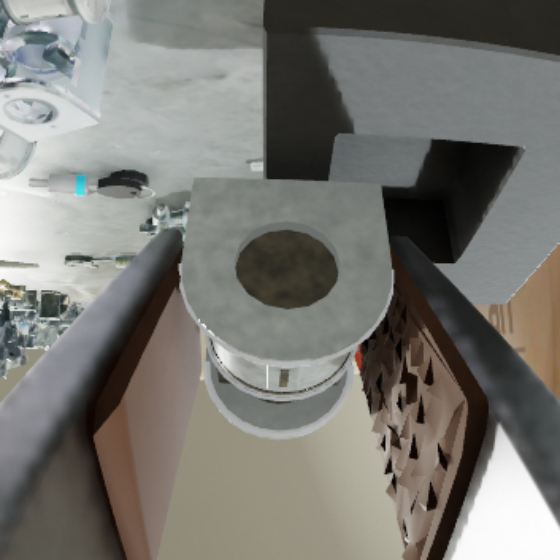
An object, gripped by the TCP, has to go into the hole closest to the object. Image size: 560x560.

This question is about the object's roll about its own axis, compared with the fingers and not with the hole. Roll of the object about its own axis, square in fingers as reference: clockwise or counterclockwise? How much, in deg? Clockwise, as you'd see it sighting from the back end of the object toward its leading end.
0°
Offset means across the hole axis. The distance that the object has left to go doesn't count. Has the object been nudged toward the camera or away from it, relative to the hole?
Toward it
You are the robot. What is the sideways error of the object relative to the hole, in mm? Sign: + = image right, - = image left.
-23.7 mm
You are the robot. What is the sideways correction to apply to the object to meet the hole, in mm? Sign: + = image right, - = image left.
+23.7 mm
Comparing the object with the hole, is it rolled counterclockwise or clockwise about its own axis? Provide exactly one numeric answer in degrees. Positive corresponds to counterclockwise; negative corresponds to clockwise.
-1
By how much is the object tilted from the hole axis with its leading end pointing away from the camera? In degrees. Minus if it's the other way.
+5
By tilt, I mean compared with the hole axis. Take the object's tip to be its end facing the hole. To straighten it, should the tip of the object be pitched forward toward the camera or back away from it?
The tip should be pitched forward toward the camera.
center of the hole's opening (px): (409, 210)
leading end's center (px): (283, 250)
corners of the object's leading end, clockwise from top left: (193, 177), (380, 183), (347, 304), (211, 300)
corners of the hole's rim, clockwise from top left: (335, 133), (527, 147), (457, 263), (315, 260)
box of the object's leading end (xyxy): [193, 177, 380, 304]
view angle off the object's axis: 54°
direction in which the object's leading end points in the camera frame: [0.01, -0.84, 0.54]
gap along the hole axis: 0.0095 m
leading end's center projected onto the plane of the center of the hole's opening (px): (283, 207)
